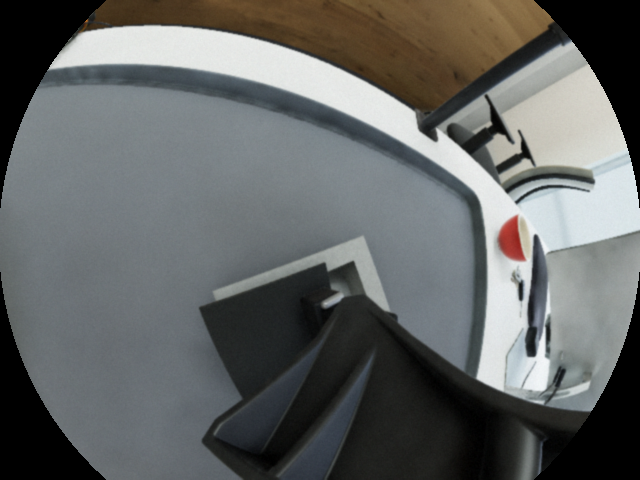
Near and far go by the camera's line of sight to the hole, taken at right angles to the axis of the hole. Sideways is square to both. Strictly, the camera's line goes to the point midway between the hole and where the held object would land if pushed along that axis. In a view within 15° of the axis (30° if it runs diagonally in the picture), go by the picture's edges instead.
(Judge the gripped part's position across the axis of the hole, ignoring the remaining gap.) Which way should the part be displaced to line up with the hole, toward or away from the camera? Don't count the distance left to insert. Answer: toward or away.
away

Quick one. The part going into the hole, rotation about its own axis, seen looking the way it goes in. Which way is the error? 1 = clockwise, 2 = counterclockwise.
1

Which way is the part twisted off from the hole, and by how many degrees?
Clockwise, 2°

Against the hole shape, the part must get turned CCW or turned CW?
CCW

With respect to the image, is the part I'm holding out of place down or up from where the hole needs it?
down

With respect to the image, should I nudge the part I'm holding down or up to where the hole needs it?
up

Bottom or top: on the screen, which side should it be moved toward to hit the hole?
top

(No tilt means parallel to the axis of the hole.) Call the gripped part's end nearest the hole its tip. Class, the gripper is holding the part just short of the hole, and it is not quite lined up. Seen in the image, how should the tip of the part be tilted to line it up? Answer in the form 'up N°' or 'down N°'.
down 3°

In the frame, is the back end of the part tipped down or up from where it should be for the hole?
down

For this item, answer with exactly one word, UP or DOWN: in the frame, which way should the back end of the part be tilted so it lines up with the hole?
UP

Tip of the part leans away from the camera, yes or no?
No

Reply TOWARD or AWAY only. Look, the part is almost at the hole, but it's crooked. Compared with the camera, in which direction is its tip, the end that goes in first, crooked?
TOWARD

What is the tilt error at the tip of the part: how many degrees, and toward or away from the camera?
15° toward the camera
